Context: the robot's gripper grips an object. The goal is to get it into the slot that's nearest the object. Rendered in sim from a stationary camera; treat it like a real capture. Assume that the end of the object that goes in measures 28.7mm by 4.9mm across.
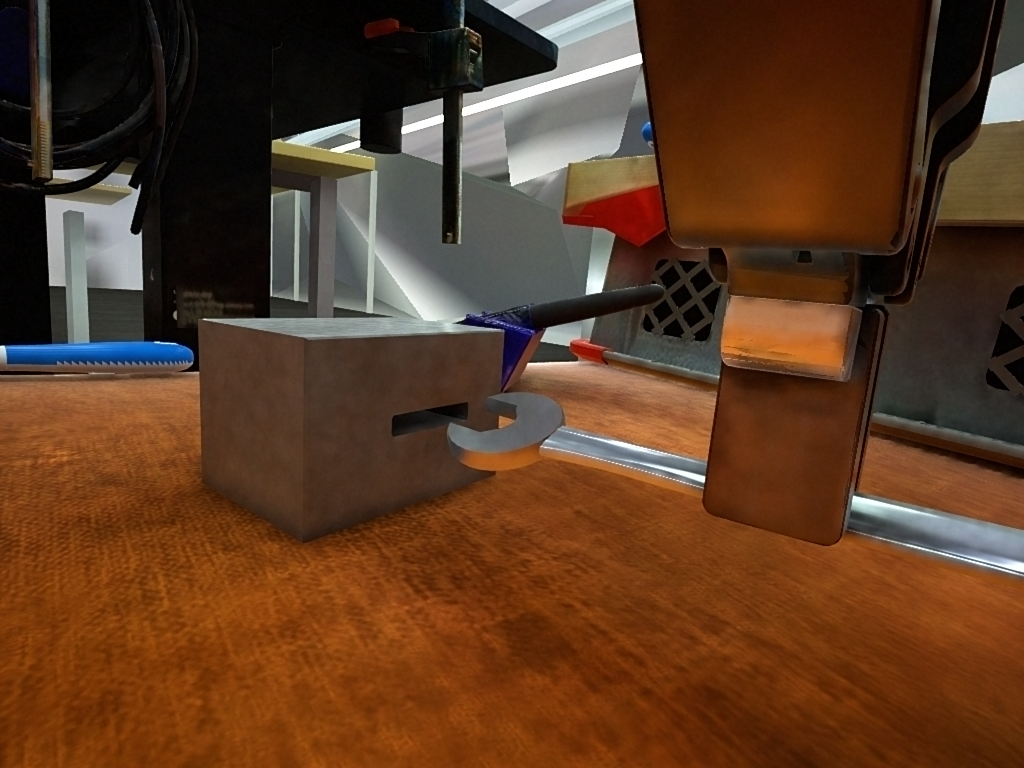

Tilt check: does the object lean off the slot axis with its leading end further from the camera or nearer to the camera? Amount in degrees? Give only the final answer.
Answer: 1° further

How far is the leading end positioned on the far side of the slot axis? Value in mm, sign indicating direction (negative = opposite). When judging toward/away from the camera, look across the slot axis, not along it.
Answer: -3.3

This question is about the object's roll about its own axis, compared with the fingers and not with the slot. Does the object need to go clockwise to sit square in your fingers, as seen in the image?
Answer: Yes

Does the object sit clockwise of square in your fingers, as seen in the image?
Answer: No

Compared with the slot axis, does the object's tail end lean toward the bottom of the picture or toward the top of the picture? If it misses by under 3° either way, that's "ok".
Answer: ok

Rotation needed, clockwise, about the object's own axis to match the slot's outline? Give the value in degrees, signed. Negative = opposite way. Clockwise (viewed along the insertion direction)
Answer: 21

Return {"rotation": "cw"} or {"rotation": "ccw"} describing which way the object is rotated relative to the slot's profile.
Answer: {"rotation": "ccw"}

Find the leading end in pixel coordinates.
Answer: (465, 417)

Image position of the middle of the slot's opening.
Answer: (432, 418)

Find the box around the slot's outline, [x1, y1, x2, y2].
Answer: [391, 401, 468, 437]

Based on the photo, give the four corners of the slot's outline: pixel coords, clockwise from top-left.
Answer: (392, 415), (468, 401), (467, 420), (391, 437)

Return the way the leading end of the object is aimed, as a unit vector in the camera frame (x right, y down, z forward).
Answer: [-0.79, -0.16, 0.59]

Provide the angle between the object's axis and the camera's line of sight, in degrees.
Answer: 50

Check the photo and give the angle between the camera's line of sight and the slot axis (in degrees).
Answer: 48

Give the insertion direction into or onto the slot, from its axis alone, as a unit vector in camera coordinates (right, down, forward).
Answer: [-0.80, -0.15, 0.58]

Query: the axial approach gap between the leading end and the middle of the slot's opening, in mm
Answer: 13.9

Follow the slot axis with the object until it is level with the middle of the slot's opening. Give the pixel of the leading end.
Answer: (426, 408)

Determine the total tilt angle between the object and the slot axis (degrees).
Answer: 1

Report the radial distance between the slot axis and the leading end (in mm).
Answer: 4.0
